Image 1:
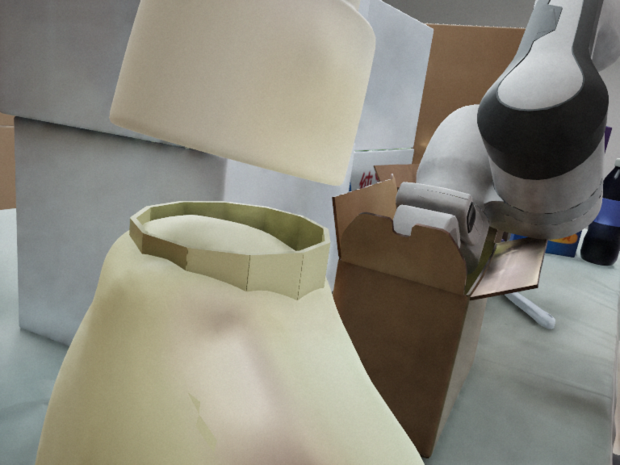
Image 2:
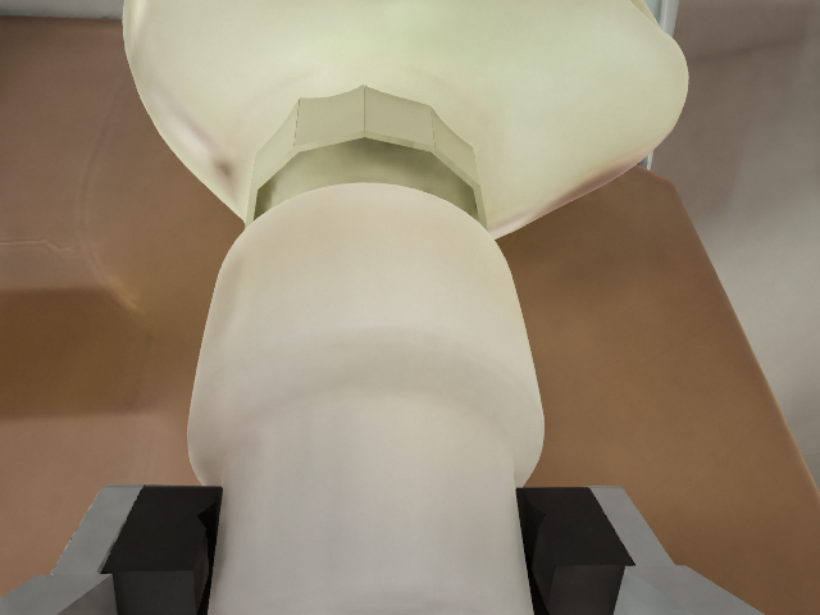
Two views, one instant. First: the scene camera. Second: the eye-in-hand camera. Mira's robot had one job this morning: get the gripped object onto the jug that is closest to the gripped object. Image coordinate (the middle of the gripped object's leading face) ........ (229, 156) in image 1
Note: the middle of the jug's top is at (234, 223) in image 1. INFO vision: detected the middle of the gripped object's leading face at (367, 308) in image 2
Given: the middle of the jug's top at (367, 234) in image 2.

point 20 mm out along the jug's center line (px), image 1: (241, 146)
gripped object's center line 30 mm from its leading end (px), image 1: (261, 35)
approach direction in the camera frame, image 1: [-0.13, 0.96, 0.25]
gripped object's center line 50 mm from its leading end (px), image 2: (371, 545)
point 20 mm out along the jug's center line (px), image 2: (367, 307)
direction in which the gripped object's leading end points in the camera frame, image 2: [-0.06, -0.64, 0.76]
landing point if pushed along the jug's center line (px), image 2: (367, 245)
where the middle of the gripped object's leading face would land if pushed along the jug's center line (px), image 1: (223, 224)
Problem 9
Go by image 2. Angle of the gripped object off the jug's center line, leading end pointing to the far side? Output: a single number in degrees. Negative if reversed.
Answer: +11
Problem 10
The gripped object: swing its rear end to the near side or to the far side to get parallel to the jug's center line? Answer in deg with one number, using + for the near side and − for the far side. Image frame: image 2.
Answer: -11
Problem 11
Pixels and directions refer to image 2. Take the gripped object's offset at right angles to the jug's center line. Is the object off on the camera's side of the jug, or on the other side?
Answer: the other side
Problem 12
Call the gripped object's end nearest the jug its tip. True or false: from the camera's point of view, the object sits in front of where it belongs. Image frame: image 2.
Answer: False
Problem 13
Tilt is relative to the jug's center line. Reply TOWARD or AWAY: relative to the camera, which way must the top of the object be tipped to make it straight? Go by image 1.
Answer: TOWARD
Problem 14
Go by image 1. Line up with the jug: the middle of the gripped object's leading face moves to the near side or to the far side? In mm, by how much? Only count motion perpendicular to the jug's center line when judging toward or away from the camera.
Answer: far side, 1.9 mm
